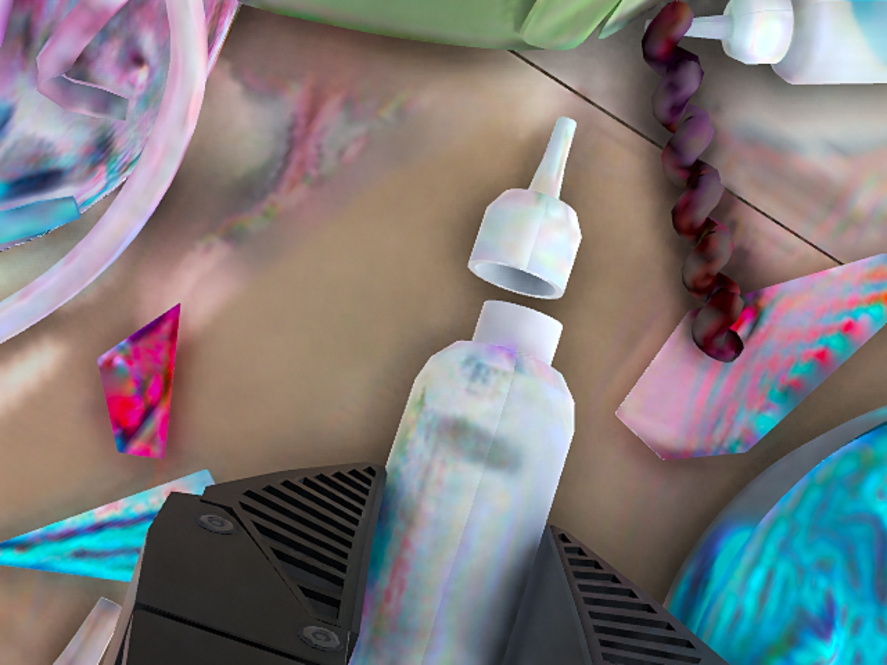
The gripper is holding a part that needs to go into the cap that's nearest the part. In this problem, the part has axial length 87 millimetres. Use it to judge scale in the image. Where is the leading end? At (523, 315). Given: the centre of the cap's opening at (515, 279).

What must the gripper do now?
Move the part 4 mm left and 7 mm away from the camera. Then push it straight in.
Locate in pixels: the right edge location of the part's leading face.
(562, 327)
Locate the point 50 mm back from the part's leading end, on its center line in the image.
(440, 572)
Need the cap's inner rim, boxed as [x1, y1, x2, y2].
[475, 263, 556, 295]
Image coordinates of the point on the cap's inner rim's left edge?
(474, 266)
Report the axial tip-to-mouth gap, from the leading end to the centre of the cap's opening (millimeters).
8 mm
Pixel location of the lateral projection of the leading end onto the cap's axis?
(503, 317)
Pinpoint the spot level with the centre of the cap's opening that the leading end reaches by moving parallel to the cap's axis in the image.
(535, 276)
